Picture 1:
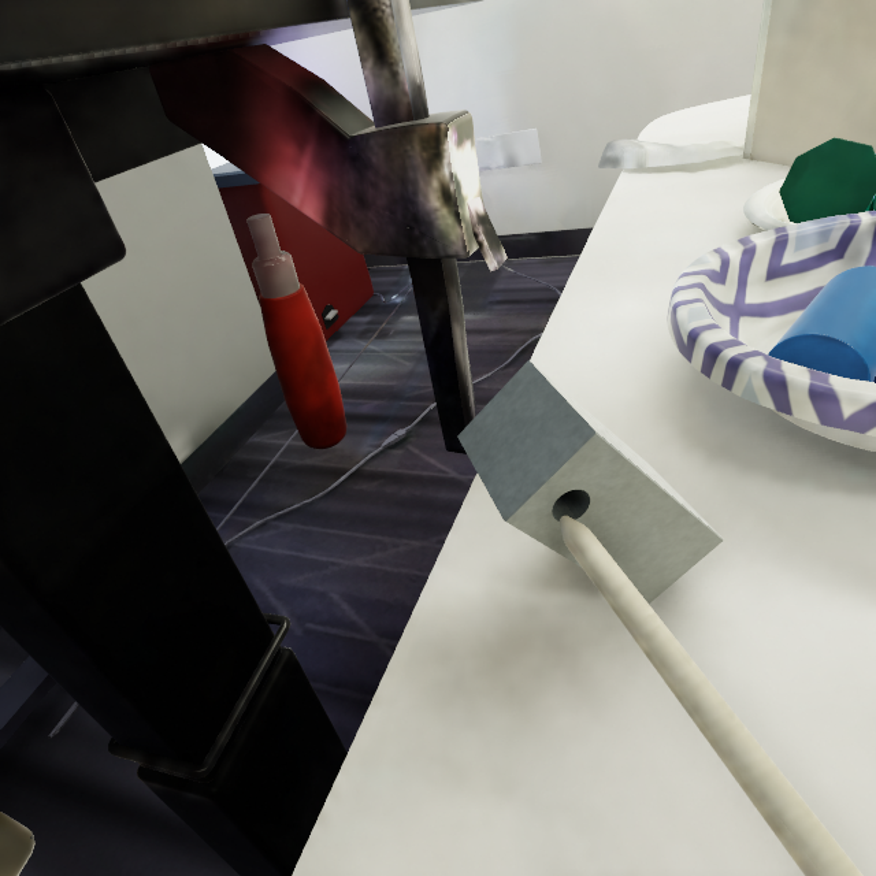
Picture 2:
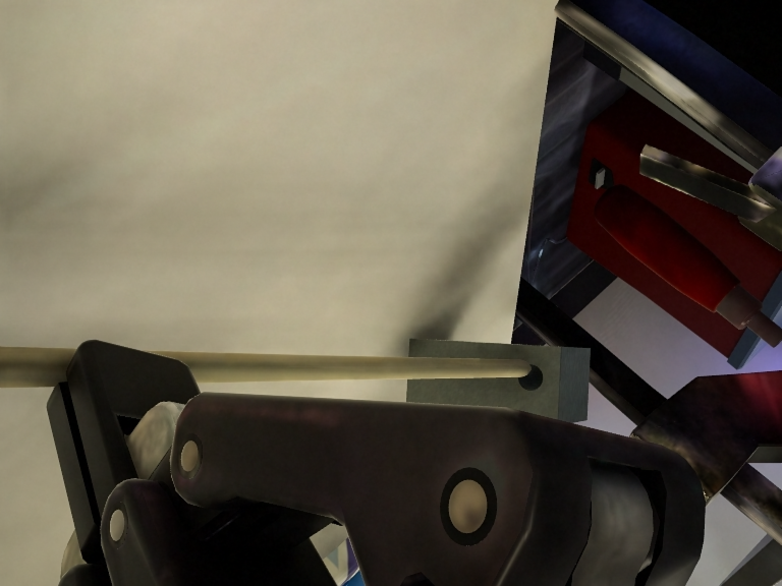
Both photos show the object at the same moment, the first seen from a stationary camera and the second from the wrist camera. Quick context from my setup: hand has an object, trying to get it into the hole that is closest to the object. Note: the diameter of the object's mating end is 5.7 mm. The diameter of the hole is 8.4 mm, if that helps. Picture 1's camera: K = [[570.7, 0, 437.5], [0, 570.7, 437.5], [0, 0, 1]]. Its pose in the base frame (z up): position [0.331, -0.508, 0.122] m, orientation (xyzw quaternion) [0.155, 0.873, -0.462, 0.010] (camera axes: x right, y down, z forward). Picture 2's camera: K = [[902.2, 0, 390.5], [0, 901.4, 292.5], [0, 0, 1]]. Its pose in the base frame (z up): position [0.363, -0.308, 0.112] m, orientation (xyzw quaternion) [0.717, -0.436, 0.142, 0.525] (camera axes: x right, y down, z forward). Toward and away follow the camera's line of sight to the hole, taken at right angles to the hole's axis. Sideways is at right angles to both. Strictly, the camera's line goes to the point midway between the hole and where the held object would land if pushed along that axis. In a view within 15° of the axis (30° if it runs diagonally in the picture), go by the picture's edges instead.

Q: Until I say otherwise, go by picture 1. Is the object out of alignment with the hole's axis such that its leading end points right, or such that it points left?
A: Left
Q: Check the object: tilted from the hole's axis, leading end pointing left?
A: Yes
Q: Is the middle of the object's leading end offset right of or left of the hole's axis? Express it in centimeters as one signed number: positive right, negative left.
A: -0.3
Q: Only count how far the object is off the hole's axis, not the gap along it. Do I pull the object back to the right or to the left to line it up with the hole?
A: right
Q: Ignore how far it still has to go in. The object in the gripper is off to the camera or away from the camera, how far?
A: Away from the camera, 1 mm.
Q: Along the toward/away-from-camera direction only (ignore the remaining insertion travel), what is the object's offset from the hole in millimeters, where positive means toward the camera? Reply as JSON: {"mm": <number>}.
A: {"mm": -1}
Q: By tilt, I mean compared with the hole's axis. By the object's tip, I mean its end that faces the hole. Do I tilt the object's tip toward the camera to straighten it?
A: No.
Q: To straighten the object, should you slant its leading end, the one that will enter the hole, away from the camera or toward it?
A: away
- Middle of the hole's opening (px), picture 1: (571, 506)
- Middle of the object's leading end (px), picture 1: (563, 519)
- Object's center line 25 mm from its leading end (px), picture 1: (638, 618)
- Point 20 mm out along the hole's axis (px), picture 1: (622, 576)
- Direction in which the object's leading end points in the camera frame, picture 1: [-0.36, -0.58, 0.73]
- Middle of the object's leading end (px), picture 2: (528, 368)
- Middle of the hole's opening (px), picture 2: (530, 377)
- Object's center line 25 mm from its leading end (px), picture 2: (490, 368)
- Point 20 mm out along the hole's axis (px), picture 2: (508, 378)
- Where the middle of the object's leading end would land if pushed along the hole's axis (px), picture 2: (529, 368)
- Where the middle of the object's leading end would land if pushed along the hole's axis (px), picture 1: (562, 516)
